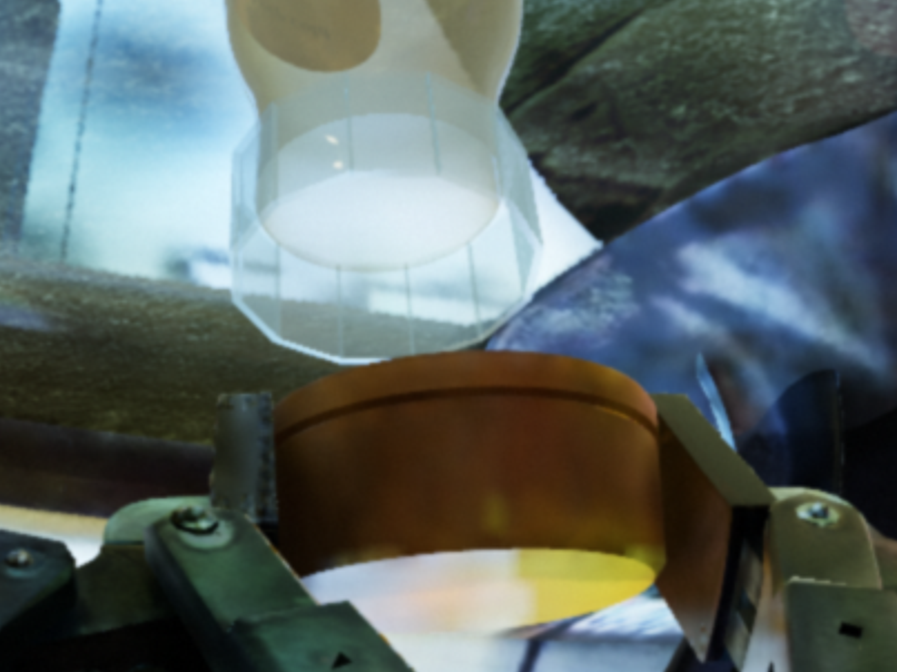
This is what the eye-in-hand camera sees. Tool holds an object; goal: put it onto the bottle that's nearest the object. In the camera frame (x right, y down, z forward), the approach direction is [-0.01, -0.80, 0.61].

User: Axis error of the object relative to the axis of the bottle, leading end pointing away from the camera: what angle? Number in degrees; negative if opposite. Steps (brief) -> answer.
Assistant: If it were straight, the object would be seen about 60° from end-on
It's seen about 69° from end-on
Its tail end leans 69 - 60 = 9° further from the camera, so its leading end points nearer to the camera
So: -9

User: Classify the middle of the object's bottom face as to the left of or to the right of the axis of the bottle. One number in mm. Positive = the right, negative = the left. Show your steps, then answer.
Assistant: Leading end at [457, 428], bottle at [386, 276]
Gap along the axis ≈ 27.9 mm
Pushed straight on, it lands at [441, 267]
Its miss has a component of 55.7 px to the right
Scale that way ≈ 6.66 px/mm
Offset = 55.7 / 6.66 = 8.4 mm
So: 8.4

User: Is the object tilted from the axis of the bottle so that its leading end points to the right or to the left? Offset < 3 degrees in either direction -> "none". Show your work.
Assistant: Leading end at [457, 428]
20 mm back along its center line: [465, 570]
If it were straight, that would be at [470, 561]
The difference has a component of 4.7 px to the left
At about 7.73 px/mm, that's 4.7 / 7.73 = 0.6 mm
Its tail end leans asin(0.6 / 20) = 2° that way, so its leading end points to the right
So: none
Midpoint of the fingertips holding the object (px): [447, 446]
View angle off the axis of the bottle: 52 degrees
